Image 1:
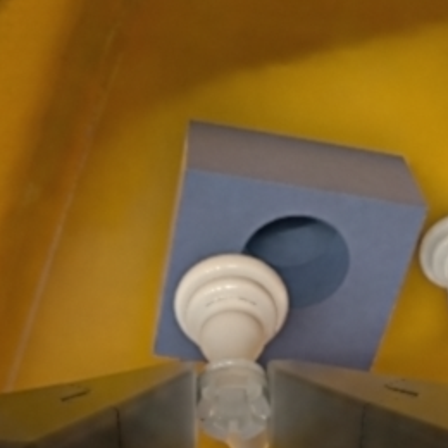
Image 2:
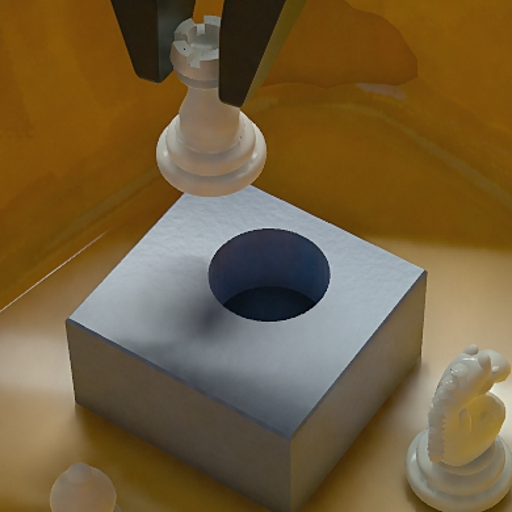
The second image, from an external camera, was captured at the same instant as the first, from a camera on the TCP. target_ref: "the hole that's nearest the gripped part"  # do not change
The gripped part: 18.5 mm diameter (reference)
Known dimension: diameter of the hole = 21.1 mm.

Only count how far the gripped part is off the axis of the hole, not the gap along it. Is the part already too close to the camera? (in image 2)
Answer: No
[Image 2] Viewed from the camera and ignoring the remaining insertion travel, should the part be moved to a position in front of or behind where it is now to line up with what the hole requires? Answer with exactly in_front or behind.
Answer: in_front
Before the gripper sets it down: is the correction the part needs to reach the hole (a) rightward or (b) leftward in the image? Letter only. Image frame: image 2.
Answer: a
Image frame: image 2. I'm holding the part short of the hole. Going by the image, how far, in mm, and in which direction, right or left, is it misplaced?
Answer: 9 mm, left
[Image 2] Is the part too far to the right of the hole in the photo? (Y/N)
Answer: N
